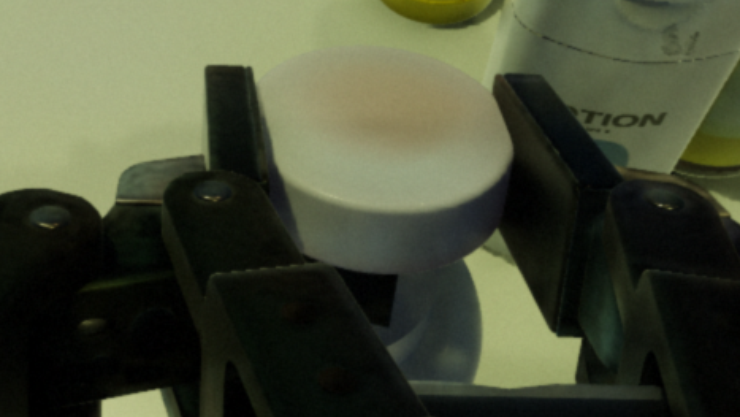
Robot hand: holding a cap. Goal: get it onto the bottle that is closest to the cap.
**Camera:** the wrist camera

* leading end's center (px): (370, 181)
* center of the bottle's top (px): (338, 256)
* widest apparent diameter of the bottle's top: 204 px
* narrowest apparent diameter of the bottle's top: 184 px
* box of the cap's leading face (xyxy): [239, 102, 504, 277]
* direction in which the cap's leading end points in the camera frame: [-0.01, 0.85, 0.53]
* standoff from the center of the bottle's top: 28 mm
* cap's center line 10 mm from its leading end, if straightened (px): (374, 148)

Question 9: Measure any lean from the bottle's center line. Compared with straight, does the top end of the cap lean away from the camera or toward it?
away

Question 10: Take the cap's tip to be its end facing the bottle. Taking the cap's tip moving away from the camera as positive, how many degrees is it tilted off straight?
-21°

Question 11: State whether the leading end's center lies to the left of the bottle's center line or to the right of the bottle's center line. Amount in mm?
3 mm right

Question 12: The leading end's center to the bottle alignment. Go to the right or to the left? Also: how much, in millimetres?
3 mm left
